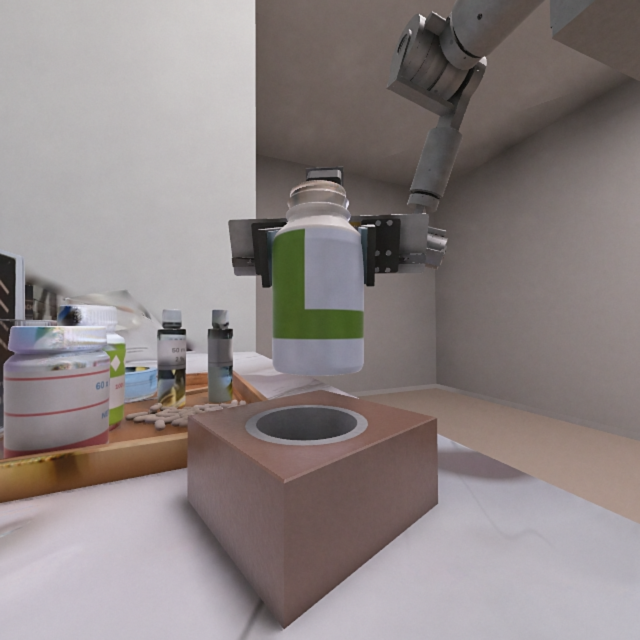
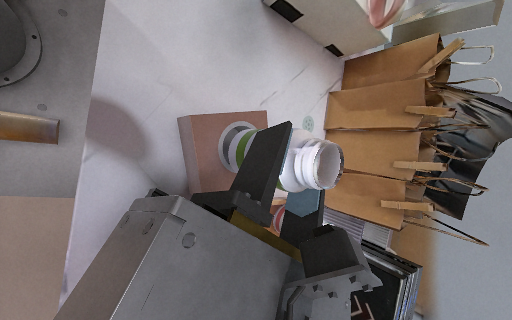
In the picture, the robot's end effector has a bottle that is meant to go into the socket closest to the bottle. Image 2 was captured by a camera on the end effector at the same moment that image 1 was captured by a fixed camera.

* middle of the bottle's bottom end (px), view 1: (318, 369)
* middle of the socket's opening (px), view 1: (307, 421)
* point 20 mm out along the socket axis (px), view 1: (306, 382)
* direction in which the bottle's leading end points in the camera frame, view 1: [0.00, 1.00, -0.03]
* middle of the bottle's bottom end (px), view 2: (247, 152)
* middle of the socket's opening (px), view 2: (242, 147)
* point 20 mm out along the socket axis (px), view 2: (252, 148)
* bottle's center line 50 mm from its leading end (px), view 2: (281, 158)
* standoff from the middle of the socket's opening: 25.5 mm
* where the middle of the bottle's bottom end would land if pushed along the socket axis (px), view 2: (235, 151)
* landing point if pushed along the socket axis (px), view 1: (318, 416)
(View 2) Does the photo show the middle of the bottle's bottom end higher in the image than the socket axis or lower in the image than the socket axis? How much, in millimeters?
lower, 4.8 mm
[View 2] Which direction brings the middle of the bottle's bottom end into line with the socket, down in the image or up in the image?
up
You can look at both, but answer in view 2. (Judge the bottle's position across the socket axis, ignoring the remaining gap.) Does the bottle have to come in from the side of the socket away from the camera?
No
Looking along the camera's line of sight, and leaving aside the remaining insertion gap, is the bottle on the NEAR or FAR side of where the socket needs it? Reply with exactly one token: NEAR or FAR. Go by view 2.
NEAR
